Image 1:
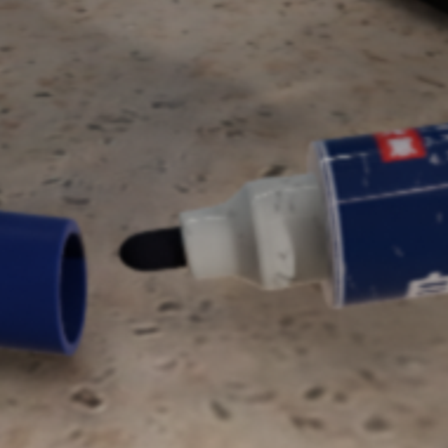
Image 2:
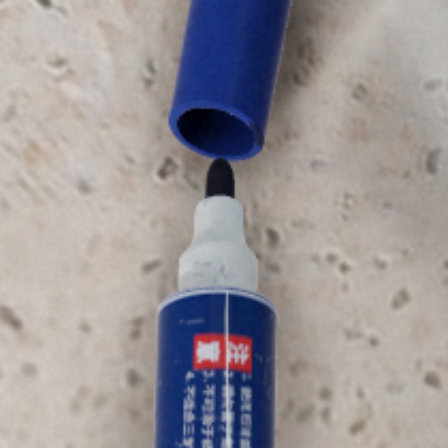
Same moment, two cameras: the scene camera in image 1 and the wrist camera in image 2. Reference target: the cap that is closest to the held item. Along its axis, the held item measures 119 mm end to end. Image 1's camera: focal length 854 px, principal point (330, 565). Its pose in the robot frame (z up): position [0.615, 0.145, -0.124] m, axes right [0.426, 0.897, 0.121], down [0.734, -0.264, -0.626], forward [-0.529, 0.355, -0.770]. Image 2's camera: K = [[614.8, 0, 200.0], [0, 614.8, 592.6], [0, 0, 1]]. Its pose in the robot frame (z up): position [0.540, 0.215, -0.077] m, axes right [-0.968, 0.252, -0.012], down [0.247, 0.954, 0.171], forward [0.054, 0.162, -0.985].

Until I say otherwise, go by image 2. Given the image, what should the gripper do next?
Tilt the held item's tail end 9° to the left and 10° away from the viewer, pivoting on its leading end. Shift the held item 4.1 mm away from the viewer. Then push it straight in.

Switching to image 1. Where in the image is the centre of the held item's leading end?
(118, 255)

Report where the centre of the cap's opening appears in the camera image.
(73, 289)

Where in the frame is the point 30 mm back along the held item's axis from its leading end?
(372, 221)

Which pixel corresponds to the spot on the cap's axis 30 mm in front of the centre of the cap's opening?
(325, 315)

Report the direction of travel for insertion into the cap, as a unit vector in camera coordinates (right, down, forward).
[-0.99, -0.08, -0.08]

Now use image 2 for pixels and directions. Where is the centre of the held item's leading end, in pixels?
(220, 159)

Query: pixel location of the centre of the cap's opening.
(216, 134)

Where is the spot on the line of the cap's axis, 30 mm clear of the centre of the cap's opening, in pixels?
(179, 330)

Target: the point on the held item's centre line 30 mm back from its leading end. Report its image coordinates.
(216, 355)

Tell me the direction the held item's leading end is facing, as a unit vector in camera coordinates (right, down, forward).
[0.02, -1.00, 0.00]

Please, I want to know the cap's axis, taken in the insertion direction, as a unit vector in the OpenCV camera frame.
[0.20, -0.97, -0.16]

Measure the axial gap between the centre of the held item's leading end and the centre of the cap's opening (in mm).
5.3 mm

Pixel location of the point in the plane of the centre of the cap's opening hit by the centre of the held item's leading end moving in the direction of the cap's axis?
(227, 121)

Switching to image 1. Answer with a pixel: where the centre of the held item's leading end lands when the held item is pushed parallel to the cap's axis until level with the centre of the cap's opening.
(72, 250)

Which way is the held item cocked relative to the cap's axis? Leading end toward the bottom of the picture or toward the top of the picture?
Down
